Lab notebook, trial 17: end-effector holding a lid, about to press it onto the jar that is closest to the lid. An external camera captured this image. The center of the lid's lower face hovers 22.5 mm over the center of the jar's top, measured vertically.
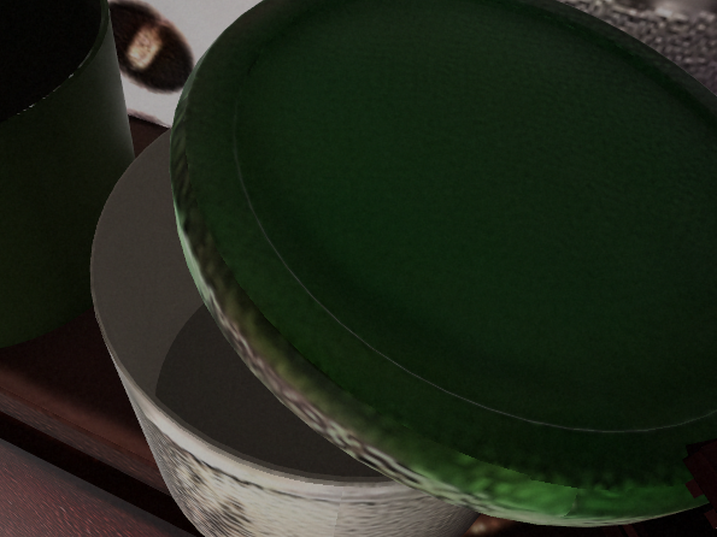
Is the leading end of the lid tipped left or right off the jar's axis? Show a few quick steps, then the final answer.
Leading end at (494, 206)
10 mm back along its center line: (515, 169)
If it were straight, that would be at (507, 168)
The difference has a component of 8.9 px right
At about 5.69 px/mm, that's 8.9 / 5.69 = 1.6 mm
Its rear end leans asin(1.6 / 10) = 9° that way, so its leading end points left
Answer: left

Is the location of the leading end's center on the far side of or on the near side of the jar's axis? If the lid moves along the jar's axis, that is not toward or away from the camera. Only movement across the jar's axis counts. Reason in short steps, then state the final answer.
Leading end at (494, 206), jar at (350, 237)
Gap along the axis ≈ 22.5 mm
Pushed straight on, it lands at (469, 277)
Its miss has a component of 11.9 px to the near side
Scale that way ≈ 3.55 px/mm
Offset = 11.9 / 3.55 = 3.4 mm
Answer: near side

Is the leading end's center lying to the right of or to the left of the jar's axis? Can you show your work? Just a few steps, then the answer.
Leading end at (494, 206), jar at (350, 237)
Gap along the axis ≈ 22.5 mm
Pushed straight on, it lands at (469, 277)
Its miss has a component of 124.5 px right
Scale that way ≈ 4.62 px/mm
Offset = 124.5 / 4.62 = 26.9 mm
Answer: right

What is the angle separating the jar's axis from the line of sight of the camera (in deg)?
40

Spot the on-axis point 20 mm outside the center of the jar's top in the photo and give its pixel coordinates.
(358, 173)

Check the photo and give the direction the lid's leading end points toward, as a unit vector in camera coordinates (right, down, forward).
[-0.21, 0.61, 0.77]

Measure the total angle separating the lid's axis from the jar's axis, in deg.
9
